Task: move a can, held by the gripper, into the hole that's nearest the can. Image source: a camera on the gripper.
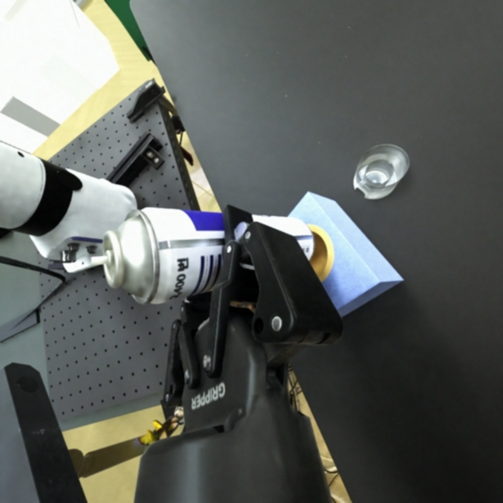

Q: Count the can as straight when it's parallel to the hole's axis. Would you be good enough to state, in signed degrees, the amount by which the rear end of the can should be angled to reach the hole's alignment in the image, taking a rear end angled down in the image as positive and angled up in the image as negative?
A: -6°
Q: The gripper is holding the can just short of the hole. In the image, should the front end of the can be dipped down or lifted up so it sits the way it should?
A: down
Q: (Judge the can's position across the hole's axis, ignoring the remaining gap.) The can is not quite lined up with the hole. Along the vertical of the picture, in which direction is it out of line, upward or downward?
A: Upward
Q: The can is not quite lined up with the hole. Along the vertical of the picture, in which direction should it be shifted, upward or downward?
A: Downward
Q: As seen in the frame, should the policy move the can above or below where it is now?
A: Below
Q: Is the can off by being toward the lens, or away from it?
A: Away from the lens, 3 mm.
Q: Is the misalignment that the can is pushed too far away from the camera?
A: Yes
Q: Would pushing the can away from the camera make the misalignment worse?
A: Yes
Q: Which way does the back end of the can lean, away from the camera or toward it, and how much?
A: Toward the camera, 9 degrees.
